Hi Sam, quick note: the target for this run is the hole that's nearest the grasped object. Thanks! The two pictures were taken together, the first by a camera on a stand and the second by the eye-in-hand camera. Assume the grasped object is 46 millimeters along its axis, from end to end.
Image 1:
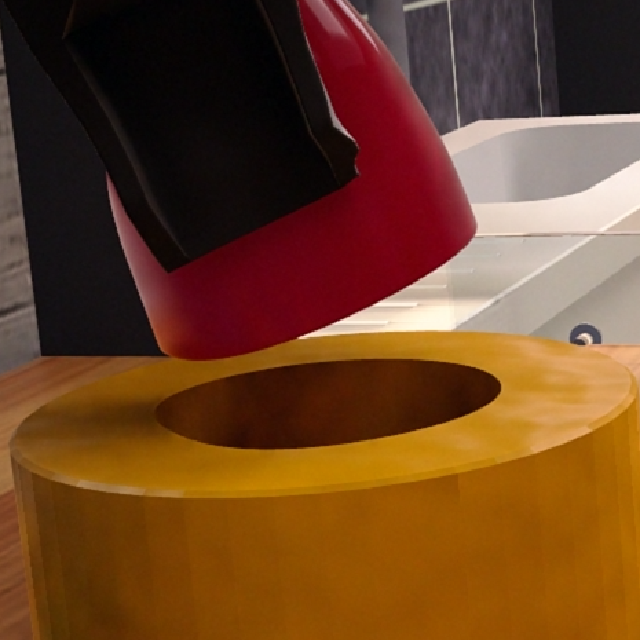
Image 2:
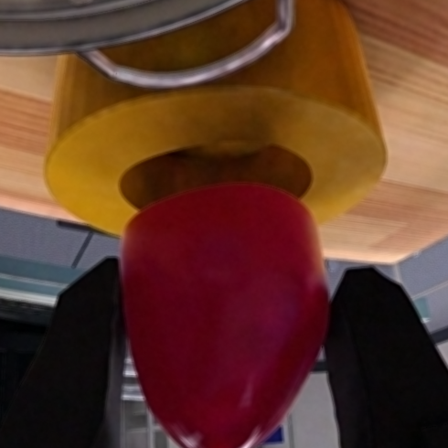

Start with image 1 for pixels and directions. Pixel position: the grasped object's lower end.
(315, 290)
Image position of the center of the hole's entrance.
(323, 400)
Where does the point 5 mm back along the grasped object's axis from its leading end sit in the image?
(299, 252)
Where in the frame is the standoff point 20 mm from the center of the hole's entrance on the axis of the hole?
(307, 239)
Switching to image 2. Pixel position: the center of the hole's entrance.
(216, 189)
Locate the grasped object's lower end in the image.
(221, 246)
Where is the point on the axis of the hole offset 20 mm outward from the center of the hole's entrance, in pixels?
(222, 274)
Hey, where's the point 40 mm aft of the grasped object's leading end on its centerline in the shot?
(231, 423)
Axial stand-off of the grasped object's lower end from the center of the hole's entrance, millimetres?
13.7 mm
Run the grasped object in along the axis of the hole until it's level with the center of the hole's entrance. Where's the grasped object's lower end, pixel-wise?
(217, 189)
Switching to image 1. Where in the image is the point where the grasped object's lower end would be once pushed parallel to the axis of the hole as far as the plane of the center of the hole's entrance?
(325, 399)
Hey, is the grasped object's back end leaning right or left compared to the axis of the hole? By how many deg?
left, 17°
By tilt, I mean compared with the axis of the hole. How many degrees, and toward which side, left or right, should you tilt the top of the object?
17 degrees, right
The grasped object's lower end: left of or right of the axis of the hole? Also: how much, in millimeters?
right, 0.3 mm
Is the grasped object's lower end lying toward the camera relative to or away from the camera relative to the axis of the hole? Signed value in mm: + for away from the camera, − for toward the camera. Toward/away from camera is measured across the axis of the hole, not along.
0.2
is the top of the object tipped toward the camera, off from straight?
yes
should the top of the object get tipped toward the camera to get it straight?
no
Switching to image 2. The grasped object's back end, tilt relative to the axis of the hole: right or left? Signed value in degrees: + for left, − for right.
0
